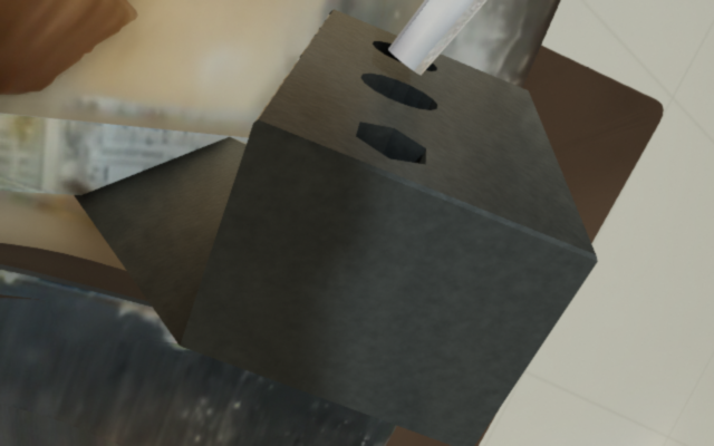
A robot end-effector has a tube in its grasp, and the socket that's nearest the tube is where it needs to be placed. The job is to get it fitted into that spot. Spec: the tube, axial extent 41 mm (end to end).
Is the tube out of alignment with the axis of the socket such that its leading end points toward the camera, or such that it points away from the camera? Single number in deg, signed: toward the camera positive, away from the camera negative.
5
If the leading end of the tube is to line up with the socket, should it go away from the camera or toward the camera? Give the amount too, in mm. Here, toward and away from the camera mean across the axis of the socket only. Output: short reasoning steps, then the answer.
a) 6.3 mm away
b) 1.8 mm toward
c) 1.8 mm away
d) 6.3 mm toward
Leading end at (404, 62), socket at (399, 91)
Gap along the axis ≈ 3.8 mm
Pushed straight in, it lands at (394, 85)
Its miss has a component of 3.4 px away from the camera
Scale that way ≈ 1.88 px/mm
Offset = 3.4 / 1.88 = 1.8 mm
Answer: b
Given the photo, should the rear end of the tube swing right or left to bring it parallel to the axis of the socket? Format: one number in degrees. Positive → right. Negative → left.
-16
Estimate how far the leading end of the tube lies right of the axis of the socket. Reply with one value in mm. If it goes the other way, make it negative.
-1.1
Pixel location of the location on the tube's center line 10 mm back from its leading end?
(448, 8)
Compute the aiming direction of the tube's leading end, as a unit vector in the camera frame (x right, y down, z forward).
[-0.62, 0.70, 0.36]
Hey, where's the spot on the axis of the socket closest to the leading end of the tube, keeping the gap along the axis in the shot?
(409, 68)
